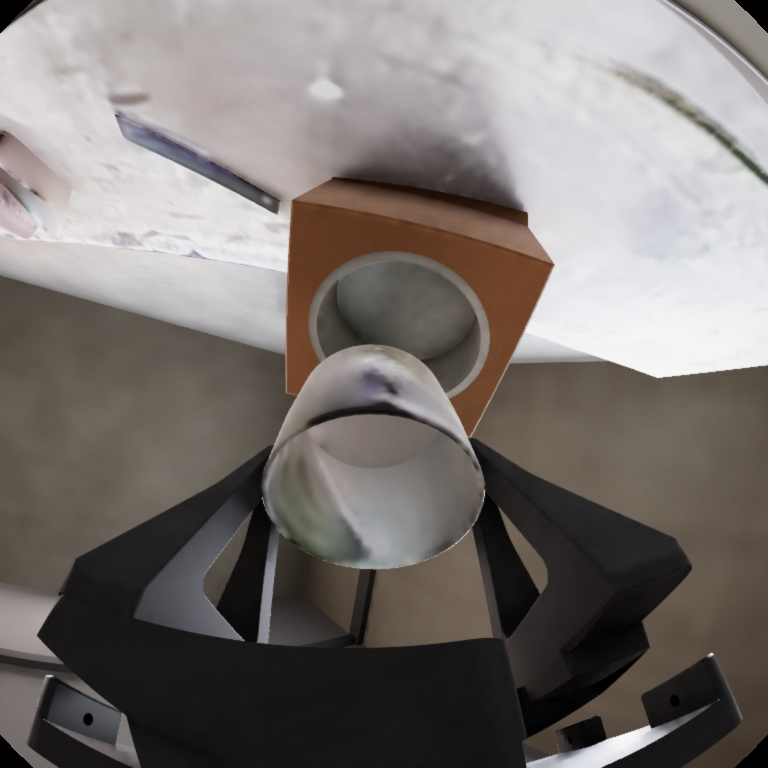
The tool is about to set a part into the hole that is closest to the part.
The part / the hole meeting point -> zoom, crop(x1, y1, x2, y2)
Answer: crop(180, 210, 570, 600)
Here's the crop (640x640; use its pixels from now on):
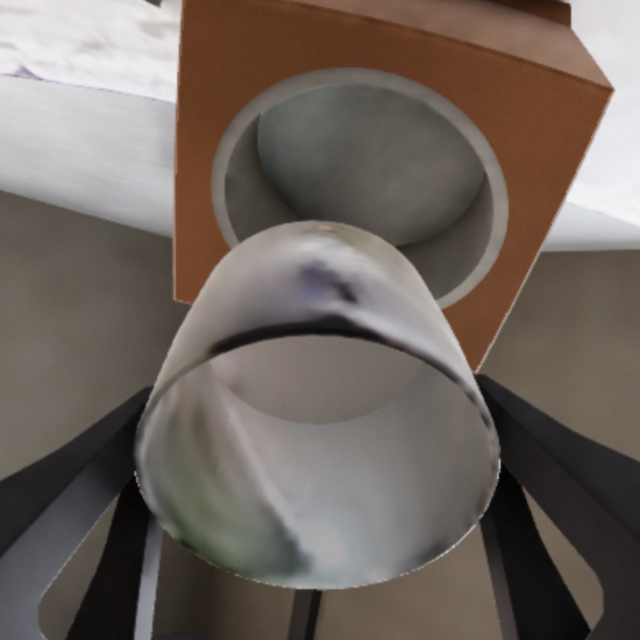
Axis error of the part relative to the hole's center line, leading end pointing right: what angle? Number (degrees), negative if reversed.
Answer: -8
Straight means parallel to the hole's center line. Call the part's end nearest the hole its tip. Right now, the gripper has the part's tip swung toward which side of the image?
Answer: Left
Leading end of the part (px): (316, 330)
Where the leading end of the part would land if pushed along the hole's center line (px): (329, 278)
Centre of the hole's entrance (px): (357, 213)
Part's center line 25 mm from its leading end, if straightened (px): (296, 411)
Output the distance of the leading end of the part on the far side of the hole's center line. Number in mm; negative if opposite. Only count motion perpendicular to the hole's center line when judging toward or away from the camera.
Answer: 22.8
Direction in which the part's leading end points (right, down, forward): [-0.03, -0.45, 0.89]
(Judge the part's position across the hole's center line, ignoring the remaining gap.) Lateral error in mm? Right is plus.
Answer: -2.9 mm
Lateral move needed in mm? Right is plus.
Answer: 2.9 mm
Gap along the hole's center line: 19.8 mm
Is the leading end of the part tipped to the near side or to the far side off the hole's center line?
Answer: Far side
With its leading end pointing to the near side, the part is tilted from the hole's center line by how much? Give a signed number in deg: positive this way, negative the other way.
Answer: -16
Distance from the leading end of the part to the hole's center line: 23.0 mm
